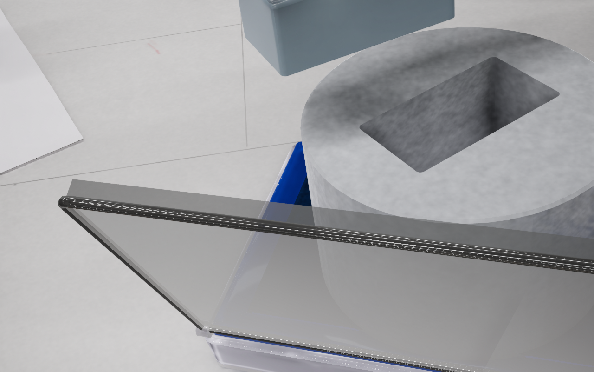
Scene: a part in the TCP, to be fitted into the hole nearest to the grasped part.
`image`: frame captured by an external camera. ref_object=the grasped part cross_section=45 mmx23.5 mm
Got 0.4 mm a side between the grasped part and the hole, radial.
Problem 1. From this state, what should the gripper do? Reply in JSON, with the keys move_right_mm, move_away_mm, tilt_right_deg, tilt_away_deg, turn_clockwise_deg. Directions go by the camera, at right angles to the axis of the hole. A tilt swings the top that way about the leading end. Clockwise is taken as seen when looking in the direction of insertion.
{"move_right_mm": 25.7, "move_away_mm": -2.0, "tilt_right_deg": 0, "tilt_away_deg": -3, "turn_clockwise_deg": -8}
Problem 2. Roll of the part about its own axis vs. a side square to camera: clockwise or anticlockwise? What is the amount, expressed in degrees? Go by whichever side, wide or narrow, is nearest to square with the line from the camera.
25° anticlockwise
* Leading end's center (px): (348, 27)
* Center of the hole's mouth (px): (459, 110)
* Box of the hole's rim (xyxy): [357, 55, 562, 174]
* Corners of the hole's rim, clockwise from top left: (357, 126), (493, 55), (562, 93), (419, 174)
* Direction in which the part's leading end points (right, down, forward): [0.12, 0.78, 0.61]
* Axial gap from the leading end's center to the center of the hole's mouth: 2.48 cm
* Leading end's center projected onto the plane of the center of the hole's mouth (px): (357, 111)
